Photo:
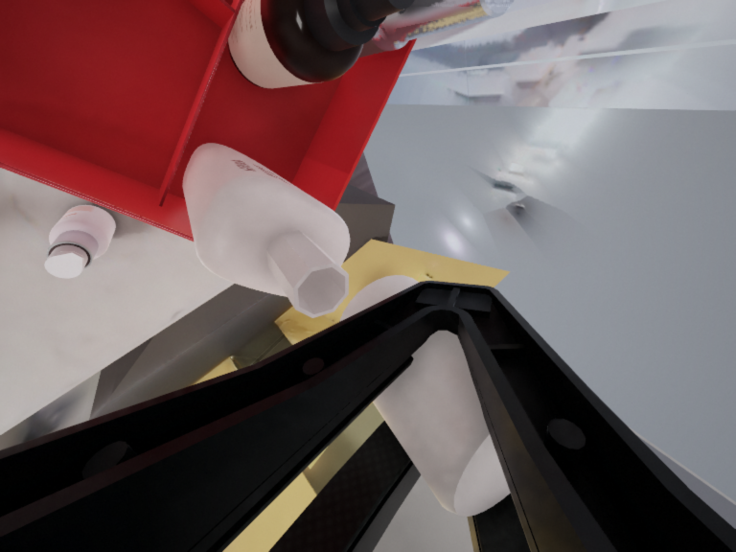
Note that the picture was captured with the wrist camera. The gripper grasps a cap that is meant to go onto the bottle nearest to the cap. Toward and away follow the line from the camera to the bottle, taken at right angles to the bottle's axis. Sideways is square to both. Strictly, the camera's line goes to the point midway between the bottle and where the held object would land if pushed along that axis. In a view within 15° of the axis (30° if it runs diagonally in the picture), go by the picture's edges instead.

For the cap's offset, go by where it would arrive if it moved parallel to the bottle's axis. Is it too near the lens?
Yes
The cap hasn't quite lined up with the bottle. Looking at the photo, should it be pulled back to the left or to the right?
It should be pulled back to the left.
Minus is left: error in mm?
6.9 mm
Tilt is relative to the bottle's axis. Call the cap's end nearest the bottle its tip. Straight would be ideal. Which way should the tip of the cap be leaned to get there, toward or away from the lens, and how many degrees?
Toward the lens, 7°
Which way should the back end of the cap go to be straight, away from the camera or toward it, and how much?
Away from the camera, 7 degrees.
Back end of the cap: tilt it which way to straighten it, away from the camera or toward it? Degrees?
Away from the camera, 7°
